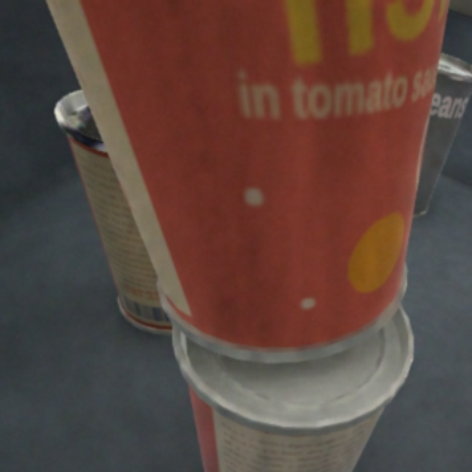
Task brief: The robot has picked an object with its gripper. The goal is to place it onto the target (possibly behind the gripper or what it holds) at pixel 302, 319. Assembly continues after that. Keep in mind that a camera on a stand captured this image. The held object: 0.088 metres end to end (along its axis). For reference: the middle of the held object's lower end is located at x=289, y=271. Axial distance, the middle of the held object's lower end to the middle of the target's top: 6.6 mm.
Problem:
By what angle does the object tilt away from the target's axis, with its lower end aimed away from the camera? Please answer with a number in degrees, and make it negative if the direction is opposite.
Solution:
-2

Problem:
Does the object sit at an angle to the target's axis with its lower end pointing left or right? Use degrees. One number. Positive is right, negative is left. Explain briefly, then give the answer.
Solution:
Lower end at x=289, y=271
30 mm back along its center line: x=275, y=124
If it were straight, that would be at x=304, y=130
The difference has a component of 30.2 px left
At about 6.41 px/mm, that's 30.2 / 6.41 = 4.7 mm
Its top leans asin(4.7 / 30) = 9° that way, so its lower end points right
Final answer: 9

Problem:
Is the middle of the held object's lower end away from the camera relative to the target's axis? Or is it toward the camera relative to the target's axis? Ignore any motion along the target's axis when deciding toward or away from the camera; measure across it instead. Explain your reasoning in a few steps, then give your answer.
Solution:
Lower end at x=289, y=271, target at x=302, y=319
Gap along the axis ≈ 6.6 mm
Pushed straight on, it lands at x=287, y=293
Its miss has a component of 24.1 px away from the camera
Scale that way ≈ 3.18 px/mm
Offset = 24.1 / 3.18 = 7.6 mm
Final answer: Away
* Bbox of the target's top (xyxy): [171, 247, 414, 426]
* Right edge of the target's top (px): x=414, y=334
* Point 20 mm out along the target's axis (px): x=314, y=245
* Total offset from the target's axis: 8.7 mm
